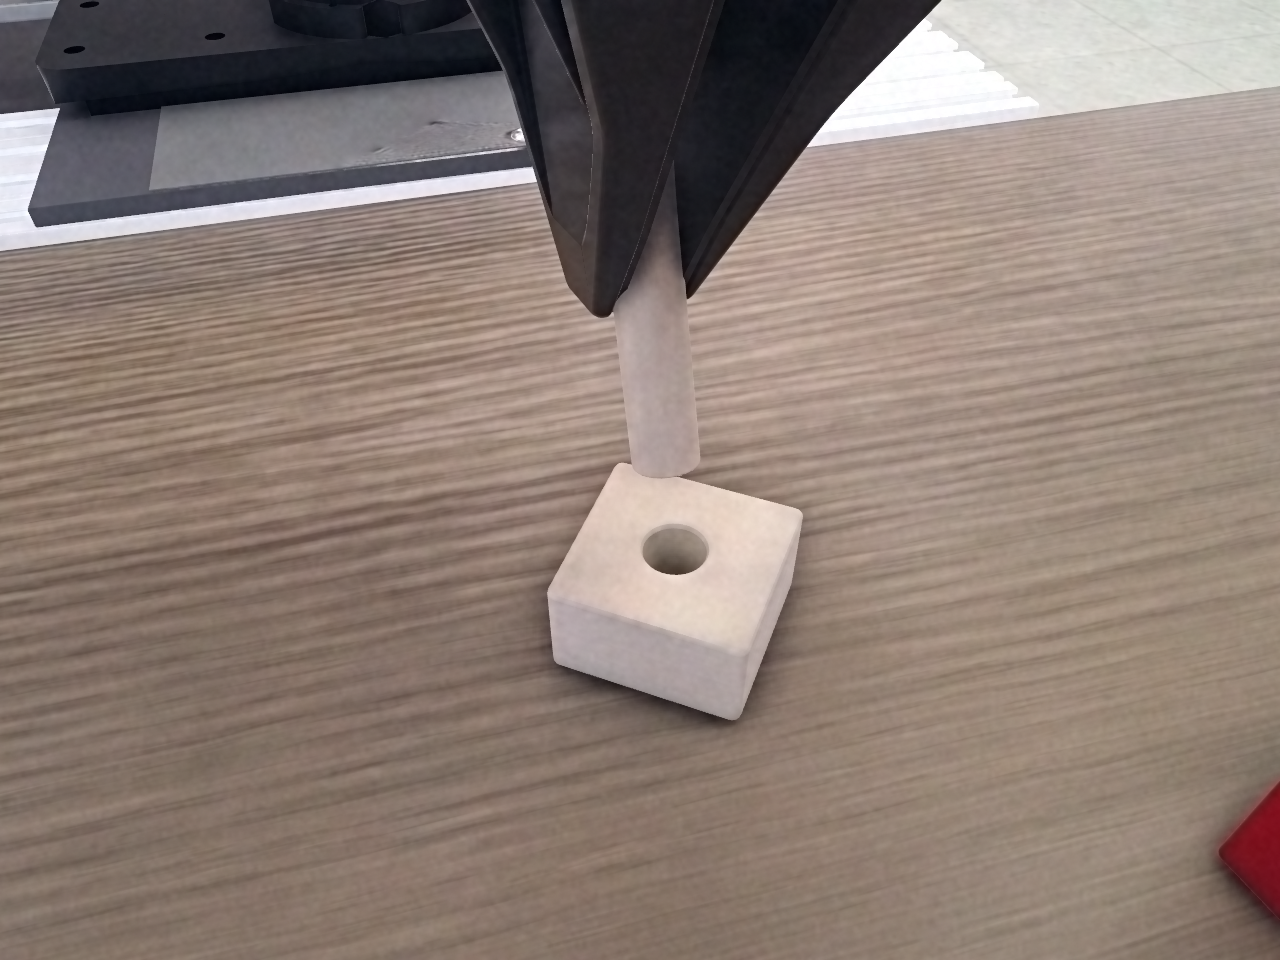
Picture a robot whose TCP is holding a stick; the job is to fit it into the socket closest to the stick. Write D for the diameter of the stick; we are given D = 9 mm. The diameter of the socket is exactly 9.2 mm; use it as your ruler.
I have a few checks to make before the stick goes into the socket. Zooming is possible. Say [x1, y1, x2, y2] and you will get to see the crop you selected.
[410, 200, 850, 640]
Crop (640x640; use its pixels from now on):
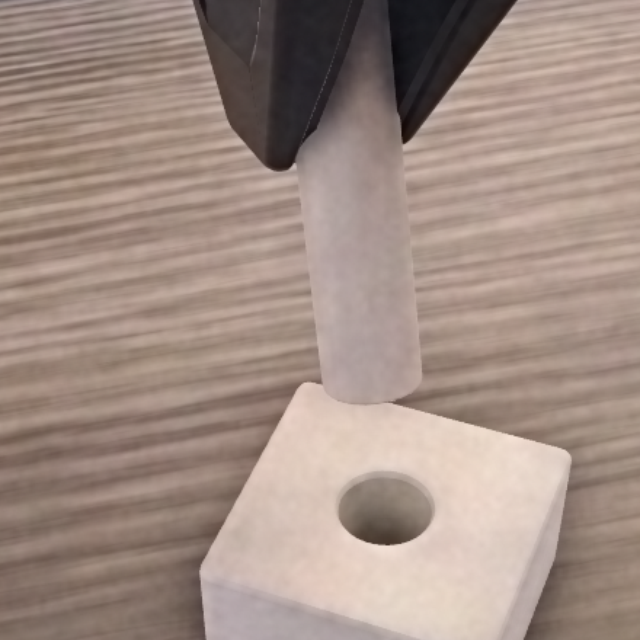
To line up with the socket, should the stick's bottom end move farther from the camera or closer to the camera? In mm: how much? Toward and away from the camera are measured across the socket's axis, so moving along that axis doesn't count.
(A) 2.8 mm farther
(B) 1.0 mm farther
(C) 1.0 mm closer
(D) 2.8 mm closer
B
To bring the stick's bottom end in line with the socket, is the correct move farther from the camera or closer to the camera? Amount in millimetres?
farther, 1.0 mm
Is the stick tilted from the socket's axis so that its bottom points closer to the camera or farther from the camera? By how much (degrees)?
closer, 17 deg
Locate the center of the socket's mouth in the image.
(385, 505)
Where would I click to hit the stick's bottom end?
(372, 384)
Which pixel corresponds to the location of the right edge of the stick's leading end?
(422, 380)
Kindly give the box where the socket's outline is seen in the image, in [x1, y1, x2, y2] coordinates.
[337, 470, 432, 541]
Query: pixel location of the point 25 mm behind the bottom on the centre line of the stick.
(344, 112)
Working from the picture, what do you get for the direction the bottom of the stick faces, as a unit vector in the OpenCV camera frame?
[0.10, 0.89, 0.44]
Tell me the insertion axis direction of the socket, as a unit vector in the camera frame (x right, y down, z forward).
[0.00, 0.72, 0.70]
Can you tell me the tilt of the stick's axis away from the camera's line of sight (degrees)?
65 deg
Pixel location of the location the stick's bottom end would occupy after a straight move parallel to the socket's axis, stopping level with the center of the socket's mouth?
(368, 511)
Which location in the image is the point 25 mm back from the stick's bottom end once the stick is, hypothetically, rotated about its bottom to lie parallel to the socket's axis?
(380, 151)
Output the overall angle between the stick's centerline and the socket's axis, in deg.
19 deg
